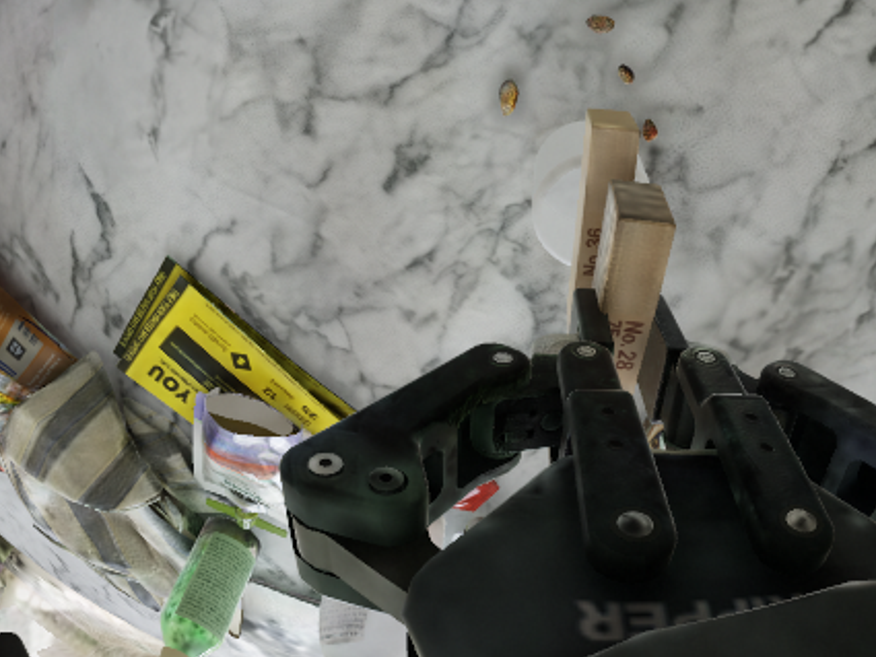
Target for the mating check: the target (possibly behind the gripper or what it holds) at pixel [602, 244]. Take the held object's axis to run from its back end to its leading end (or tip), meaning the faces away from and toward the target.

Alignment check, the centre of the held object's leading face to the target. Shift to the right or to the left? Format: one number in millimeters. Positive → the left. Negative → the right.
+0.8
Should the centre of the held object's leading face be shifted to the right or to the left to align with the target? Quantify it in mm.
left, 0.8 mm
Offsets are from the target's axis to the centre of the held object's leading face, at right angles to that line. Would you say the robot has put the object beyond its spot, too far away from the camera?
Yes
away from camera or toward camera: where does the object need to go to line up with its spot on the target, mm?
toward camera, 11.3 mm
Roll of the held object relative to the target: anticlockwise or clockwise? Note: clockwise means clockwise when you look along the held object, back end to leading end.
clockwise
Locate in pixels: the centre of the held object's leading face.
(613, 294)
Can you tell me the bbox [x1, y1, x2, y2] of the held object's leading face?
[573, 177, 661, 387]
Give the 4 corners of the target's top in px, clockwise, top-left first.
(590, 124), (643, 129), (610, 344), (566, 341)
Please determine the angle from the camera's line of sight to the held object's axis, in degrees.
34.0°
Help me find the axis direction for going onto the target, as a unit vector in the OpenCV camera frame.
[0.08, -0.46, 0.88]
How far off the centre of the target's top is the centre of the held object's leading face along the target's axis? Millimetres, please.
12.1 mm
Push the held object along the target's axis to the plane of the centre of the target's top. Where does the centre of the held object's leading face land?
(610, 275)
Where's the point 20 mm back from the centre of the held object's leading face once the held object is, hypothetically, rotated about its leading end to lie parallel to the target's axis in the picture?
(619, 331)
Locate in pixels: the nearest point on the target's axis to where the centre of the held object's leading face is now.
(605, 262)
